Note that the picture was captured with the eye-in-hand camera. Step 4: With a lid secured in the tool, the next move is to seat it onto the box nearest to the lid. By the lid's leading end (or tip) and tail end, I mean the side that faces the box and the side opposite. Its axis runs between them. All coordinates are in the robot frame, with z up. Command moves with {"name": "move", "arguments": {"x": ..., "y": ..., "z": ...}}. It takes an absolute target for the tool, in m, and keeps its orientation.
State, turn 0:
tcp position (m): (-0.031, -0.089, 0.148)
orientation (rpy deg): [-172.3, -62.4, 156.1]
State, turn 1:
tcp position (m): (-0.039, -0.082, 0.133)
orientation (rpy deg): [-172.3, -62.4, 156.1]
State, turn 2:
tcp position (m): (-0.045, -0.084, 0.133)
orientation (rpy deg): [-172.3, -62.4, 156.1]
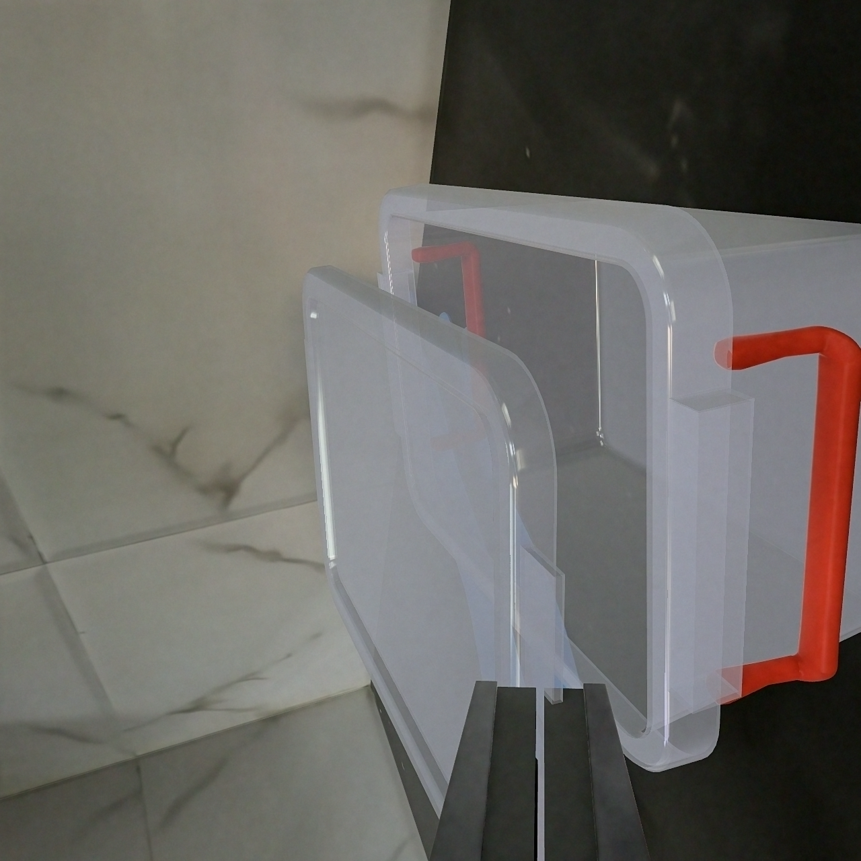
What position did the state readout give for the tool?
(-0.045, -0.084, 0.133)

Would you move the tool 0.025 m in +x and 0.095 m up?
{"name": "move", "arguments": {"x": -0.020, "y": -0.084, "z": 0.228}}

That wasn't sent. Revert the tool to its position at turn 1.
{"name": "move", "arguments": {"x": -0.039, "y": -0.082, "z": 0.133}}
